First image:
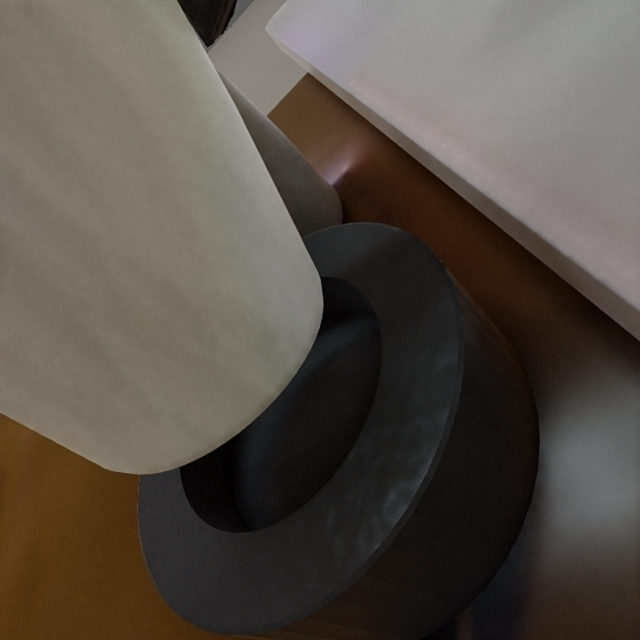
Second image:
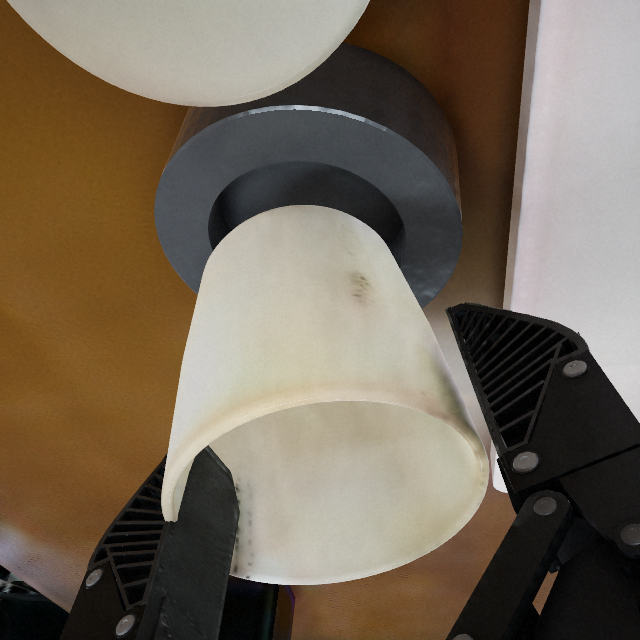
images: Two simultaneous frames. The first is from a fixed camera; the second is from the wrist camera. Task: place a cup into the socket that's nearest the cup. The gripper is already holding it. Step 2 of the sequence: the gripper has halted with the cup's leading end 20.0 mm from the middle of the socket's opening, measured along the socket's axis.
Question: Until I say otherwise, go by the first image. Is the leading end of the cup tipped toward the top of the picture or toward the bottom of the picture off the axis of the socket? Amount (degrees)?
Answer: Down, 14 deg
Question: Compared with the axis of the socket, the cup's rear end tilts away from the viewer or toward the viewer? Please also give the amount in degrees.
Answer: 0 deg
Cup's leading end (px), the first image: [212, 358]
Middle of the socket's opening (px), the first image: [268, 389]
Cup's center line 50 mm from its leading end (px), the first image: [56, 193]
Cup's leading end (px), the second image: [299, 282]
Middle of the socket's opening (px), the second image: [306, 243]
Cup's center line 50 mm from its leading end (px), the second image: [313, 385]
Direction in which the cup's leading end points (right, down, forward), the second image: [-0.10, -0.65, 0.75]
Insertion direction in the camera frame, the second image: [0.09, -0.76, 0.65]
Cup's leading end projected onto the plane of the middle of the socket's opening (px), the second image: [305, 244]
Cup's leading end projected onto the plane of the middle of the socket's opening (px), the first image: [267, 391]
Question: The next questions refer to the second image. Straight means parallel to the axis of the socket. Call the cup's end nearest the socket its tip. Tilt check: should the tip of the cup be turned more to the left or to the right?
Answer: right
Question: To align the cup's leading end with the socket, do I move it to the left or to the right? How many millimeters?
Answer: Right, 0.4 mm
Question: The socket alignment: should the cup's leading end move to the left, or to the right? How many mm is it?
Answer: Right, 0.4 mm
